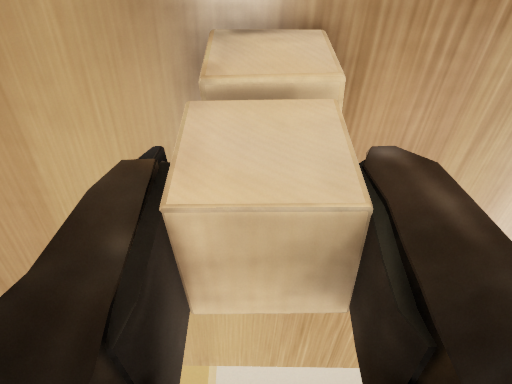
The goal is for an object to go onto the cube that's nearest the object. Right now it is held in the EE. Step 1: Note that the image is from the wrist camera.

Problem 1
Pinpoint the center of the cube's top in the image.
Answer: (272, 136)
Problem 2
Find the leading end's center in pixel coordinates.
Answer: (264, 158)
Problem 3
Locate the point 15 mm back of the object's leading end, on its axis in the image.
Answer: (265, 205)
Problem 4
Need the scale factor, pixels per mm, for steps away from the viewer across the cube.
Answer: 3.6
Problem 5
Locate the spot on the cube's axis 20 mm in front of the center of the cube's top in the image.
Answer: (277, 194)
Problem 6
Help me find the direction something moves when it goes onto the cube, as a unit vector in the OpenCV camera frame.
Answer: [-0.01, -0.66, 0.75]
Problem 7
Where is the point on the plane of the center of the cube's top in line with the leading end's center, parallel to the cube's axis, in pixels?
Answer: (264, 144)
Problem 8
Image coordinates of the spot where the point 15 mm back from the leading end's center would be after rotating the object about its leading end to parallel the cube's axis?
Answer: (266, 204)
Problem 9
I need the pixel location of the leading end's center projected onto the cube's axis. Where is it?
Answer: (274, 151)
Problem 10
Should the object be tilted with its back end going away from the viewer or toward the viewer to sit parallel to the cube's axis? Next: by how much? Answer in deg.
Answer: 1° toward
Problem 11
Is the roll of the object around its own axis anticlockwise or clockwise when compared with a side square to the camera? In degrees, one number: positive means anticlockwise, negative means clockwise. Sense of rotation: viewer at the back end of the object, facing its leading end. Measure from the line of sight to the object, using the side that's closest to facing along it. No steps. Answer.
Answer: 1
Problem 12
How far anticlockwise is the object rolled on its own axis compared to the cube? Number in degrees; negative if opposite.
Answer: 0
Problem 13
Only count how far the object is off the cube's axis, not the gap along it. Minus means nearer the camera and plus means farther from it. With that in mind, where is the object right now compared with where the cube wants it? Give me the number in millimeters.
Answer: +1.8 mm
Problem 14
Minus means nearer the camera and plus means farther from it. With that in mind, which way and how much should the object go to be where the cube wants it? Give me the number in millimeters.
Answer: -1.8 mm
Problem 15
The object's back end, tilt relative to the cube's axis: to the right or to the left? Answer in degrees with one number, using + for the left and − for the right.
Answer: 1
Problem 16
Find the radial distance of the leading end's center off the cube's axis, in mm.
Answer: 2.8
